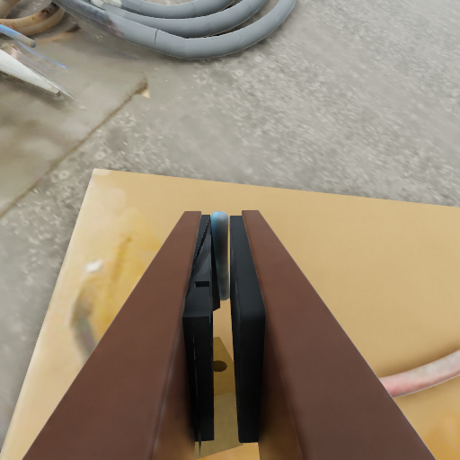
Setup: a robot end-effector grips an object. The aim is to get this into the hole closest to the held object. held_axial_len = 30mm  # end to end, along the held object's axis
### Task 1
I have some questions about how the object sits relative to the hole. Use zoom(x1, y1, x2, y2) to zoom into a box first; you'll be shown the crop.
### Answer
zoom(70, 200, 310, 440)
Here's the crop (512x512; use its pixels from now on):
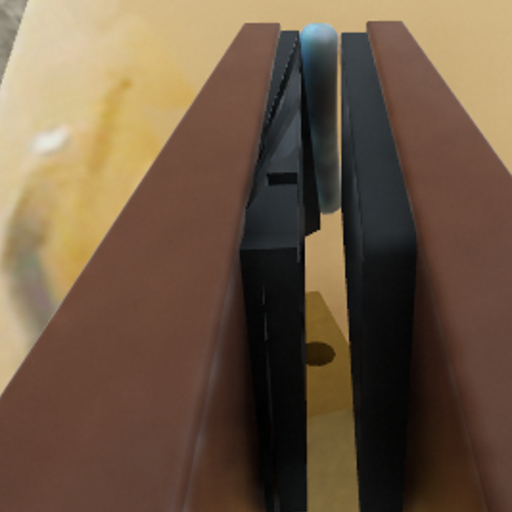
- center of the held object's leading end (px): [327, 207]
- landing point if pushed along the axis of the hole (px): [315, 361]
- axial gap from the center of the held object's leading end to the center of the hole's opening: 25 mm
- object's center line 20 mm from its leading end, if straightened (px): [338, 74]
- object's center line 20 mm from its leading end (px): [321, 96]
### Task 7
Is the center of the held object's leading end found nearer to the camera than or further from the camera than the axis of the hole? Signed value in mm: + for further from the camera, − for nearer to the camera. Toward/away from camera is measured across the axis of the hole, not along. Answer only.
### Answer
-2
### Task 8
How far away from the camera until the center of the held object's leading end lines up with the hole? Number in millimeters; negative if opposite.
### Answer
+2
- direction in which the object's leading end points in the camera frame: [0.02, 0.85, 0.53]
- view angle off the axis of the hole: 53°
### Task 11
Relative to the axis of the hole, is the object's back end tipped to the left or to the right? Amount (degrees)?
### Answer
5° left
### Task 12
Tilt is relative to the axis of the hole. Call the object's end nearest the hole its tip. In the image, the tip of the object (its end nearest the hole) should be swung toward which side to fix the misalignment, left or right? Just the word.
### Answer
left
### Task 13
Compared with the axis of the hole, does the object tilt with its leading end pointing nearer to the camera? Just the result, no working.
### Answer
no
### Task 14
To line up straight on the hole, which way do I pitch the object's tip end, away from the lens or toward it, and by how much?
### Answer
Toward the lens, 22°
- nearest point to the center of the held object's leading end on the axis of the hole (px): [328, 202]
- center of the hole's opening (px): [316, 353]
